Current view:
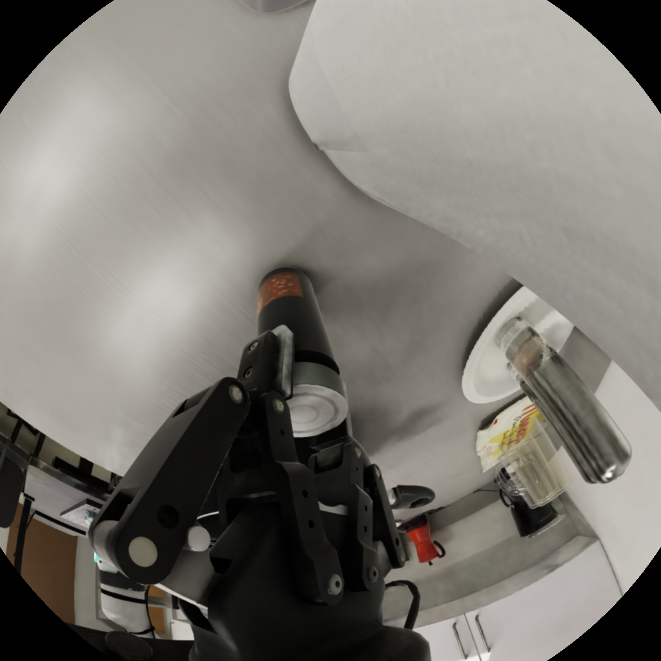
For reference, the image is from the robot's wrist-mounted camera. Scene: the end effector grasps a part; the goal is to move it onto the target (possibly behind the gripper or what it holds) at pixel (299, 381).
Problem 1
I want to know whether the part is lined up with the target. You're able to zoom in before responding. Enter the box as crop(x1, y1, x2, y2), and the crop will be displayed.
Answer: crop(230, 310, 380, 460)
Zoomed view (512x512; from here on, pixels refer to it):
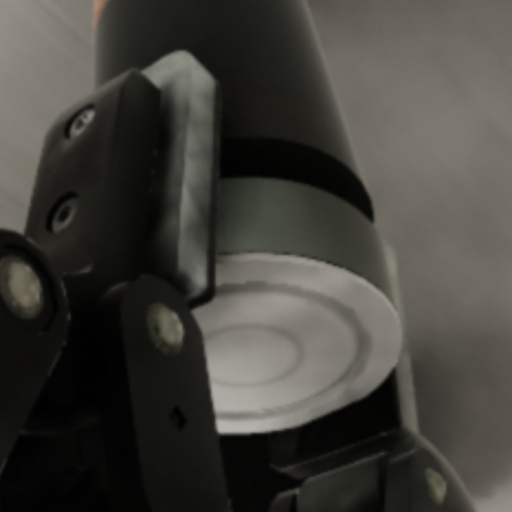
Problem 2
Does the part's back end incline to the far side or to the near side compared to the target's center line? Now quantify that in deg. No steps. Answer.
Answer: 1° to the far side
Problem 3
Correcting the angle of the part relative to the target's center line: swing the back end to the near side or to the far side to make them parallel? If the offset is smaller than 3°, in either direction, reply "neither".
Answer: neither
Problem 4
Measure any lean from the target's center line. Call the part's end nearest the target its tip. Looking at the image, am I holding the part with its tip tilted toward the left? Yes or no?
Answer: No
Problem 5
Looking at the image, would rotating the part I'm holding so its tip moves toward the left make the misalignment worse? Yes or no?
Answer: No
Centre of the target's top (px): (236, 243)
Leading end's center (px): (241, 280)
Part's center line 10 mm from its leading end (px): (245, 340)
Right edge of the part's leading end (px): (387, 264)
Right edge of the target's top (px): (375, 219)
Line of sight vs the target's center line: 48°
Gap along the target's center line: 7 mm
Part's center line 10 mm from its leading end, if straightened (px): (252, 338)
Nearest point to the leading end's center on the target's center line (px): (242, 279)
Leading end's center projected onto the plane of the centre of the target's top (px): (235, 244)
